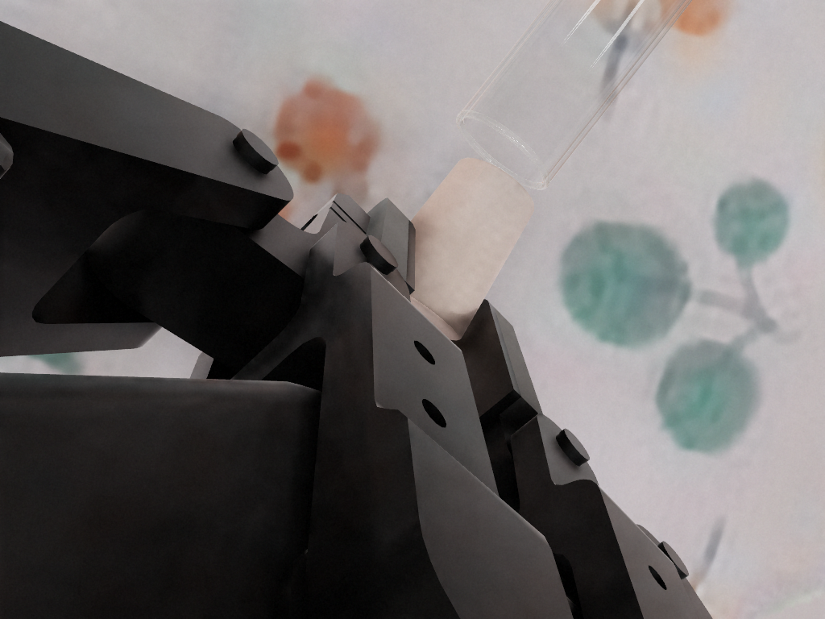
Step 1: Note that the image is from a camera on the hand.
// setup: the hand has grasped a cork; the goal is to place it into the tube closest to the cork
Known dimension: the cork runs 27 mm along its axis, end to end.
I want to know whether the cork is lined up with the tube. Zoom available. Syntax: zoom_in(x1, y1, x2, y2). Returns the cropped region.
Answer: zoom_in(340, 70, 640, 370)
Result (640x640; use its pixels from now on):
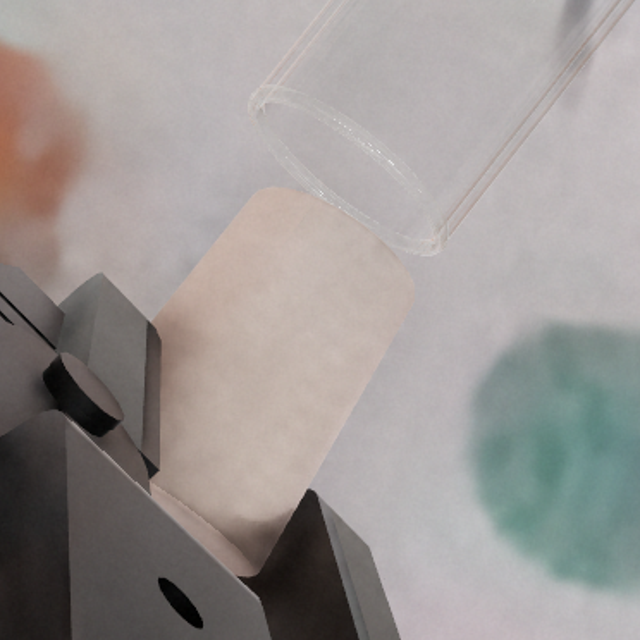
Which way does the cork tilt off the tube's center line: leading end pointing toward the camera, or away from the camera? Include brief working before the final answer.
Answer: If it were straight, the cork would be seen about 76° from end-on
It's seen about 70° from end-on
Its back end leans 76 - 70 = 6° toward the camera, so its leading end points away from the camera
Final answer: Away
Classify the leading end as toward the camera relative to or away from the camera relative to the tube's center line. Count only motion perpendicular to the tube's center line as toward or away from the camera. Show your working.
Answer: Leading end at [335, 245], tube at [342, 178]
Gap along the axis ≈ 3.6 mm
Pushed straight in, it lands at [362, 212]
Its miss has a component of 14.6 px away from the camera
Scale that way ≈ 3.48 px/mm
Offset = 14.6 / 3.48 = 4.2 mm
Final answer: Away
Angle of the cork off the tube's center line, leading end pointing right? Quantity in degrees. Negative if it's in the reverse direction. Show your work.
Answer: Leading end at [335, 245]
20 mm back along its center line: [202, 441]
If it were straight, that would be at [186, 435]
The difference has a component of 15.7 px right
At about 12.31 px/mm, that's 15.7 / 12.31 = 1.3 mm
Its back end leans asin(1.3 / 20) = 4° that way, so its leading end points left
Final answer: -4
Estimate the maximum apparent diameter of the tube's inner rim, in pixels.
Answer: 216 px
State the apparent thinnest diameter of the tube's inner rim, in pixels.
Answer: 62 px
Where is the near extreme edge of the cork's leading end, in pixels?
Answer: [358, 217]
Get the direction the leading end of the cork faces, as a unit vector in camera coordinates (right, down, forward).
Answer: [0.56, -0.81, 0.16]
